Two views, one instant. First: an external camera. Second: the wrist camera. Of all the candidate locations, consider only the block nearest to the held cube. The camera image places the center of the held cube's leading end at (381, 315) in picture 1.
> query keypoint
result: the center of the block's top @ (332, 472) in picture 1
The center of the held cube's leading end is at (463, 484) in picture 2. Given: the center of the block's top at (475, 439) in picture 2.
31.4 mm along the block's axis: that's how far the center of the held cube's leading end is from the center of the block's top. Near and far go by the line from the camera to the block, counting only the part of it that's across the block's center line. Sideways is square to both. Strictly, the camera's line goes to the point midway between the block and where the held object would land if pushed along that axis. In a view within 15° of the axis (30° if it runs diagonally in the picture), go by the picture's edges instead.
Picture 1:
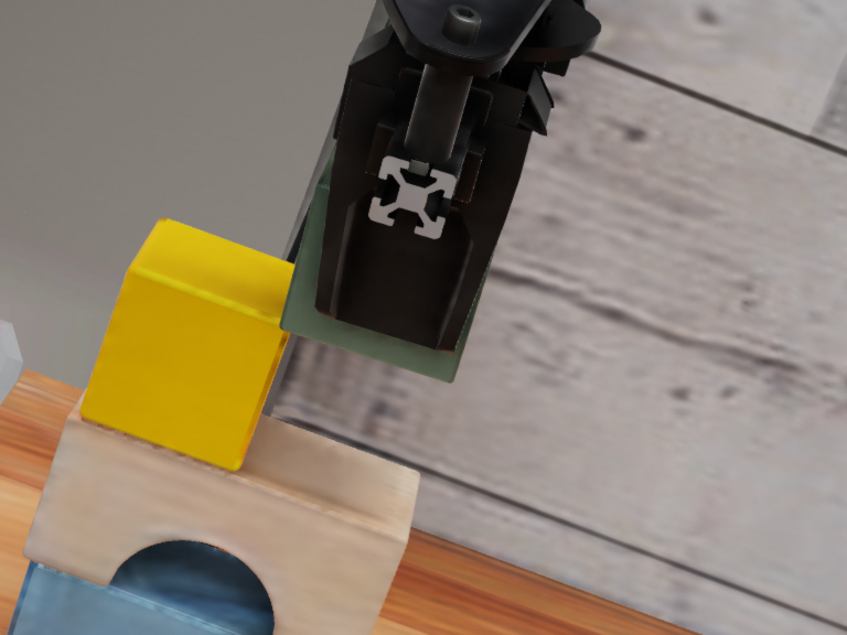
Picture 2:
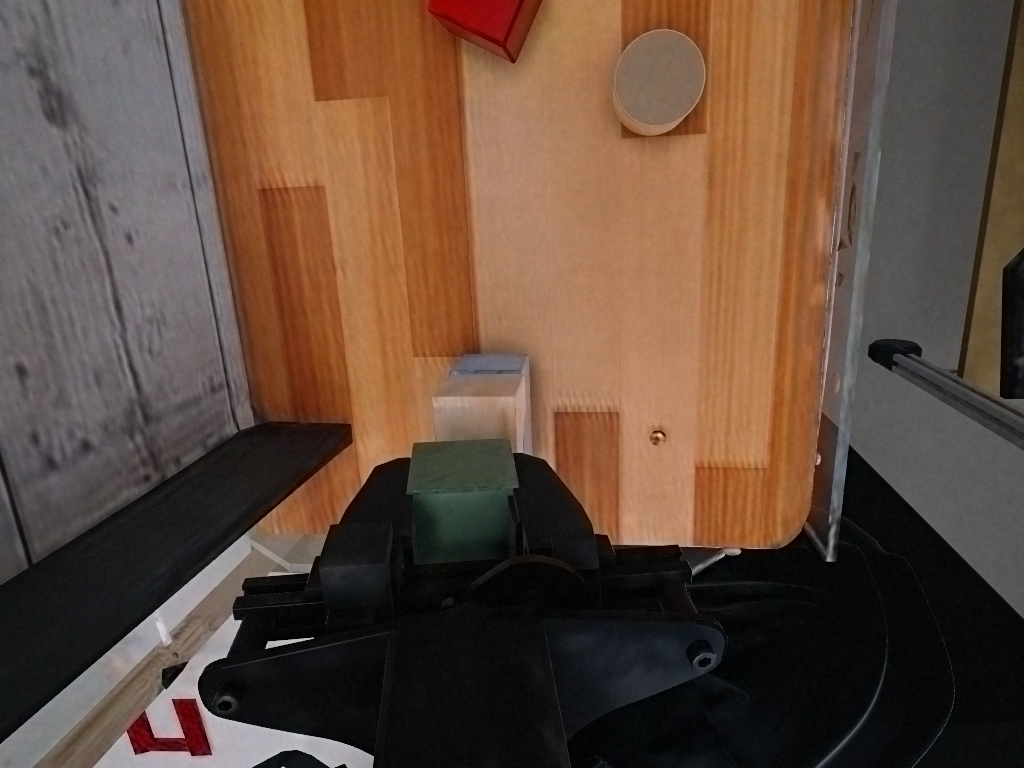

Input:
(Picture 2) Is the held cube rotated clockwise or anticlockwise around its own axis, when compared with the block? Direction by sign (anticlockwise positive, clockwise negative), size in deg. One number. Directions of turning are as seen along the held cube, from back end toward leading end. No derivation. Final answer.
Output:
-2
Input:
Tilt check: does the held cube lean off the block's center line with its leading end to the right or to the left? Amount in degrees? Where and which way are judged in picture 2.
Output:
left, 13°
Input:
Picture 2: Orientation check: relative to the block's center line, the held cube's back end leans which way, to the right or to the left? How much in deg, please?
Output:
right, 13°
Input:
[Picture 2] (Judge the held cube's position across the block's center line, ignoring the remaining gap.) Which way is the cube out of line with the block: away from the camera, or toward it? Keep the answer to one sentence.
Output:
It is out of line away from the camera.
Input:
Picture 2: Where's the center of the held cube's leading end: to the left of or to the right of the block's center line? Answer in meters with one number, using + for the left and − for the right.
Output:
-0.0032
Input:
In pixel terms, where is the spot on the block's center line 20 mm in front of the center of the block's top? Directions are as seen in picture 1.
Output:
(371, 373)
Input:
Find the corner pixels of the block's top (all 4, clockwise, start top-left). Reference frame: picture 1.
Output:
(260, 410), (423, 471), (410, 540), (233, 474)
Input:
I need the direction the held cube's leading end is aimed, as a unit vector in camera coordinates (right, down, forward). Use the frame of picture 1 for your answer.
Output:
[-0.25, 0.81, 0.53]
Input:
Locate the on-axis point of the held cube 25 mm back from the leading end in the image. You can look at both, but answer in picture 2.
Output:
(465, 531)
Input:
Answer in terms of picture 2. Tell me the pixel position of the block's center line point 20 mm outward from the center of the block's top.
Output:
(463, 462)
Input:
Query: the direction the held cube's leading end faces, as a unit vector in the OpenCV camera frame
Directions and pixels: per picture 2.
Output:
[-0.09, -0.35, 0.93]
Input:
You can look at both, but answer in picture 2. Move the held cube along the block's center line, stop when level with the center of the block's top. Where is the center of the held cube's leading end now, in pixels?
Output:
(482, 445)
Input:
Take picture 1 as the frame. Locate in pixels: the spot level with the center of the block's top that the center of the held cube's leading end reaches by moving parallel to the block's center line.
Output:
(319, 474)
